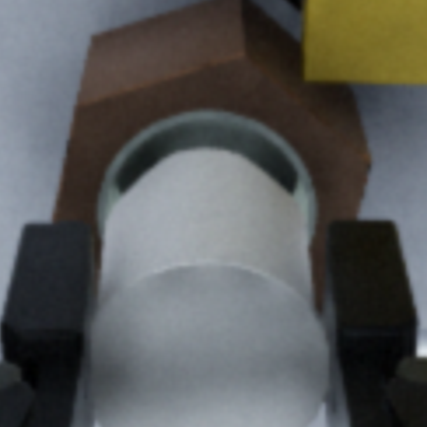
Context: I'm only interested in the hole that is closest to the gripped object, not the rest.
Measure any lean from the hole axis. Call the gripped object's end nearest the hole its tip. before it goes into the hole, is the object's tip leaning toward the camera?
yes
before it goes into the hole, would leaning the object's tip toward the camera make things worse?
yes
